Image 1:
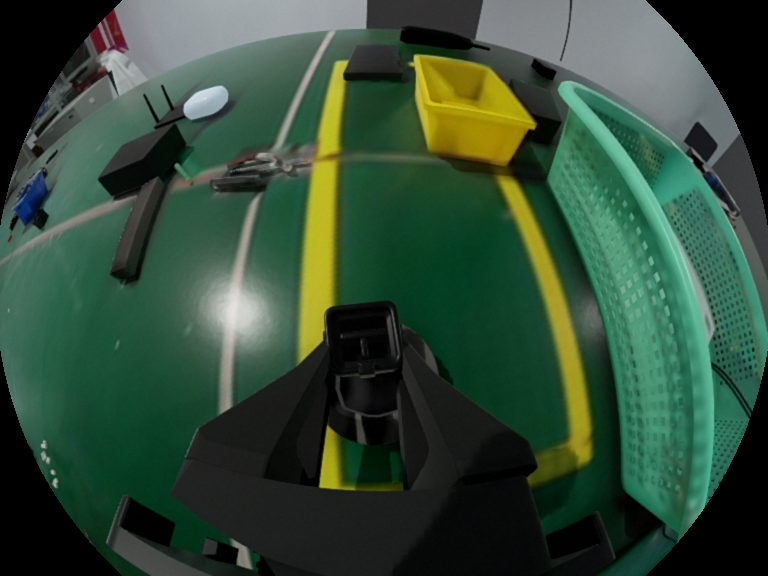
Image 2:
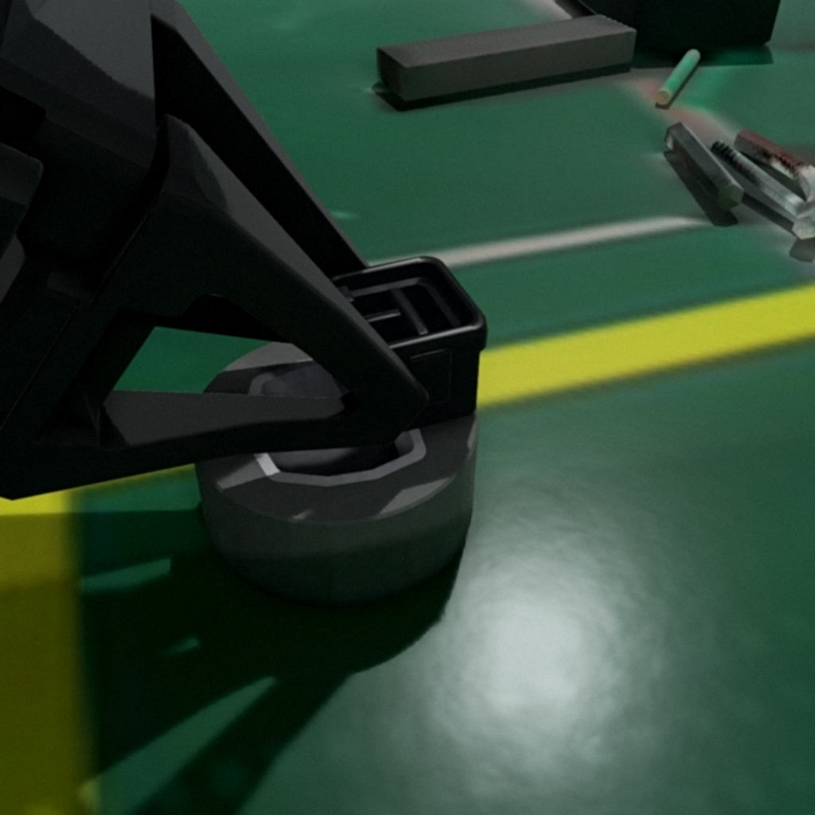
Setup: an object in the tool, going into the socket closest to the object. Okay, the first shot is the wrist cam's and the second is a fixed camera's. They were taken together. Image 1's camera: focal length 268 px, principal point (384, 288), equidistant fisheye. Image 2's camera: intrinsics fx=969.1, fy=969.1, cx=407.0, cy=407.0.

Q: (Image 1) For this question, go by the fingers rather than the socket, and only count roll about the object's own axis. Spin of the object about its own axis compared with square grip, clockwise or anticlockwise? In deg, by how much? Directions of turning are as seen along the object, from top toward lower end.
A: 9° anticlockwise
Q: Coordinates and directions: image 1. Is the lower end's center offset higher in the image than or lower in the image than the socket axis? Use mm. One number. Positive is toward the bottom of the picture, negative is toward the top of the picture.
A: -15.5
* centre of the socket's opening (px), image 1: (374, 380)
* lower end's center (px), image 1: (365, 347)
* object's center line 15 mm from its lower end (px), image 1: (363, 341)
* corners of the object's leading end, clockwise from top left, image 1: (334, 324), (390, 318), (397, 371), (338, 377)
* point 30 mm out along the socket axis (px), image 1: (375, 374)
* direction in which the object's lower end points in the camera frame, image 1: [-0.03, 0.40, 0.92]
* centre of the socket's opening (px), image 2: (335, 415)
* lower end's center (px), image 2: (400, 390)
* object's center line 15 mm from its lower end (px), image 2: (400, 334)
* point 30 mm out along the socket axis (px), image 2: (329, 299)
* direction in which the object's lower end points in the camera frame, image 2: [-0.01, 0.76, 0.65]
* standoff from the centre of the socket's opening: 0.4 mm
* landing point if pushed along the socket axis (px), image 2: (400, 391)
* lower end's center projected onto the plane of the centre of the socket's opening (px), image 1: (365, 347)
